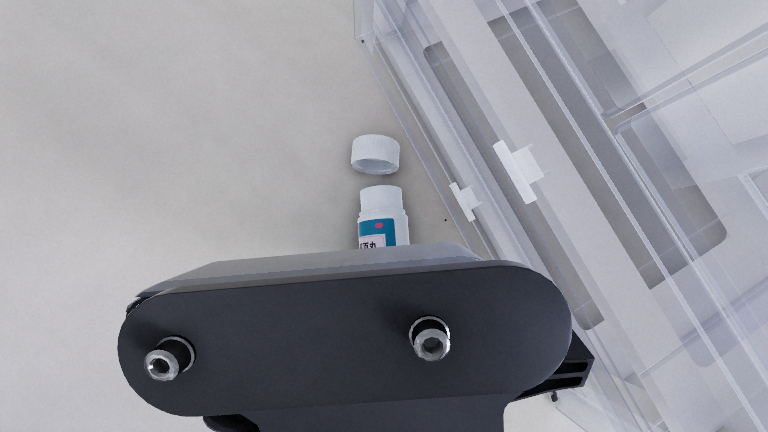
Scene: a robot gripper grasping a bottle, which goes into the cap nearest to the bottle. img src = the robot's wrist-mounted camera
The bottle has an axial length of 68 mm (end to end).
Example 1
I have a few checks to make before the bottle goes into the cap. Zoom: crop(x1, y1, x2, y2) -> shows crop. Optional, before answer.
crop(280, 150, 420, 290)
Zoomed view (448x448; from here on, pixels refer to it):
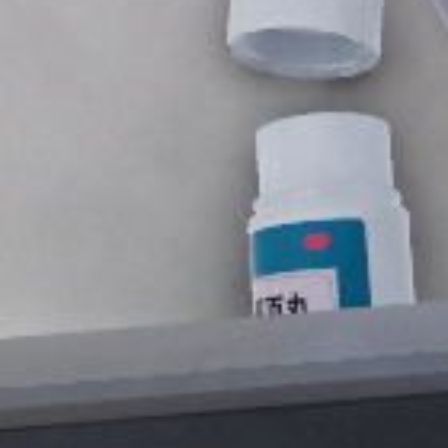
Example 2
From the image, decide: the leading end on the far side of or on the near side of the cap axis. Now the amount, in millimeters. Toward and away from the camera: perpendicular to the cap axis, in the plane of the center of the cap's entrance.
Hard to tell from this view: probably between 5 mm to the near side and 5 mm to the far side. A closer look or another angle would help.
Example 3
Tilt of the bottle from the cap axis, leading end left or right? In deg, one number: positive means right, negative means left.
-7
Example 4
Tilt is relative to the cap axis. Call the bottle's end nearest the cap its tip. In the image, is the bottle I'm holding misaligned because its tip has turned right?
No
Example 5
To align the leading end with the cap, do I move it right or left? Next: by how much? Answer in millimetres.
6 mm left
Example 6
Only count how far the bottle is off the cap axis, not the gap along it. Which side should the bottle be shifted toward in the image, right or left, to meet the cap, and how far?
Left, 6 mm
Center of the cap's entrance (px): [303, 54]
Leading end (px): [322, 132]
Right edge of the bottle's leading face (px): [387, 128]
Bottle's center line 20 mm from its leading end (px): [328, 216]
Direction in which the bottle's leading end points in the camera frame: [-0.07, -0.98, 0.17]
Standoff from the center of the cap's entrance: 18 mm
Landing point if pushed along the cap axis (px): [327, 58]
